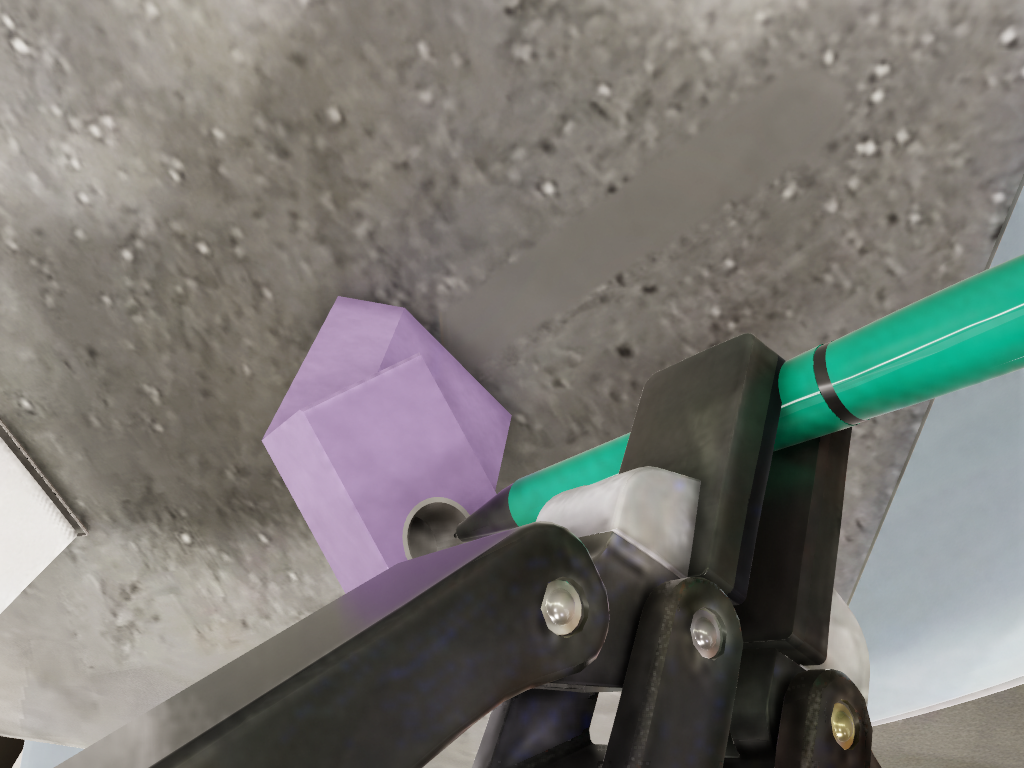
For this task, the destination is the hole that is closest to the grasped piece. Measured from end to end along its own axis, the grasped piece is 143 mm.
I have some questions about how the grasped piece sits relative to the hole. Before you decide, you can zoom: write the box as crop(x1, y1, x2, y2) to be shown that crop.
crop(360, 420, 570, 630)
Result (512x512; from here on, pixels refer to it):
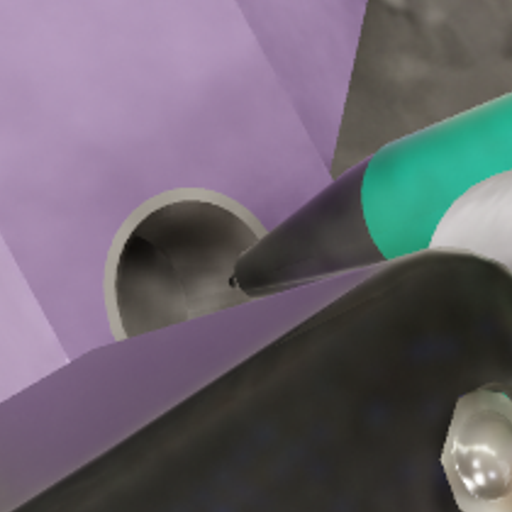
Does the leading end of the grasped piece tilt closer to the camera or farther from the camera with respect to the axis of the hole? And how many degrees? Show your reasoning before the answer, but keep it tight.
Leading end at (233, 282)
20 mm back along its center line: (383, 223)
If it were straight, that would be at (352, 249)
The difference has a component of 38.8 px farther from the camera
At about 11.21 px/mm, that's 38.8 / 11.21 = 3.5 mm
Its tail end leans asin(3.5 / 20) = 10° that way, so its leading end points closer to the camera
Answer: 10° closer
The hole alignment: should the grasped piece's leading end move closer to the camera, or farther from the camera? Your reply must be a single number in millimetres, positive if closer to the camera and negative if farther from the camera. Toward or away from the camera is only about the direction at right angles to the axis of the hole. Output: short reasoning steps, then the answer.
Leading end at (233, 282), hole at (195, 290)
Gap along the axis ≈ 1.7 mm
Pushed straight in, it lands at (224, 284)
Its miss has a component of 29.8 px farther from the camera
Scale that way ≈ 10.72 px/mm
Offset = 29.8 / 10.72 = 2.8 mm
Answer: 2.8
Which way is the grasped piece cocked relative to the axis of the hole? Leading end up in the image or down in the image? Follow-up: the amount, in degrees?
4° down
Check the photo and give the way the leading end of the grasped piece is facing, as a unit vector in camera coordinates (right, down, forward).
[-0.62, 0.35, 0.70]
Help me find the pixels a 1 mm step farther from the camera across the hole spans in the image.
10.8
